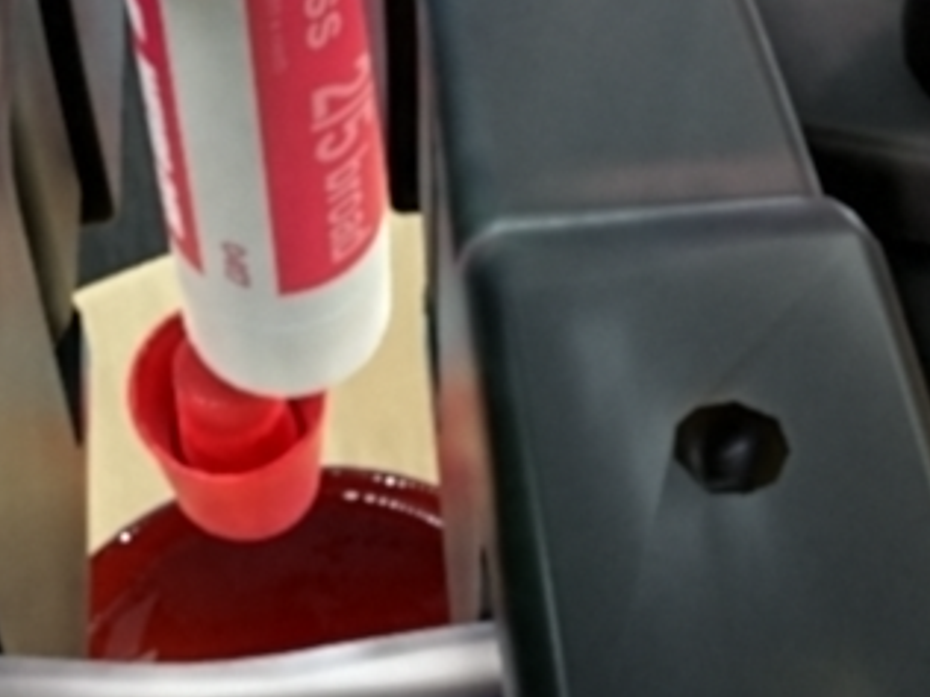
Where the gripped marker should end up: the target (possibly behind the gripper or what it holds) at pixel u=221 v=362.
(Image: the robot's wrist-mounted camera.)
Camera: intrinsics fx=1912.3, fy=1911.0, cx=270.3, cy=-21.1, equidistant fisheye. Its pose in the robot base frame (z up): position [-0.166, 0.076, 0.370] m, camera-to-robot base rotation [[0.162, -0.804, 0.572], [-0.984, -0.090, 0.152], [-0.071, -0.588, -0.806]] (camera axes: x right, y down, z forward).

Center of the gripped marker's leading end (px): (287,310)
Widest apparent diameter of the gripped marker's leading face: 204 px
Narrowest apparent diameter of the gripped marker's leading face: 174 px
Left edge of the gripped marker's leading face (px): (186,327)
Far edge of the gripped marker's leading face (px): (271,226)
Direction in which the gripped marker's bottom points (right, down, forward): [0.06, 0.65, 0.76]
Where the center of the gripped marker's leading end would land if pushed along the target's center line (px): (289,324)
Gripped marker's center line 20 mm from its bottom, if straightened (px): (271,200)
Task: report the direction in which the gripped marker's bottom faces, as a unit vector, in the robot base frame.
[-0.07, 0.00, -1.00]
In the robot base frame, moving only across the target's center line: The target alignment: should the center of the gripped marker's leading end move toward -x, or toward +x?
-x
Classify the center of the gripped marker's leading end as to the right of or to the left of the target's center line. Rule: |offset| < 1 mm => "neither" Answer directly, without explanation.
Right
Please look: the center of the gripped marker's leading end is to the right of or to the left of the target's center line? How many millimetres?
Right, 7 mm
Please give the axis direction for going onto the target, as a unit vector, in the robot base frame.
[0.00, 0.00, -1.00]
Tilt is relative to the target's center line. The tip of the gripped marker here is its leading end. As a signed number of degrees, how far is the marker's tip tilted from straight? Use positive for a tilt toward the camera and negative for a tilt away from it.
+4°
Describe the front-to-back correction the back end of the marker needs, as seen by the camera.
Leaning toward the camera
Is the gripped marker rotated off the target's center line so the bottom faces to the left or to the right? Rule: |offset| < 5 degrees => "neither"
neither
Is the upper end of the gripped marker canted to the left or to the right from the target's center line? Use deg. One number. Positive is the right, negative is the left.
+1
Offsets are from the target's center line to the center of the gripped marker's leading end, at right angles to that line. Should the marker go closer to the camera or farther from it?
Closer
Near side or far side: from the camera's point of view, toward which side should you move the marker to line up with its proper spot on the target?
Near side
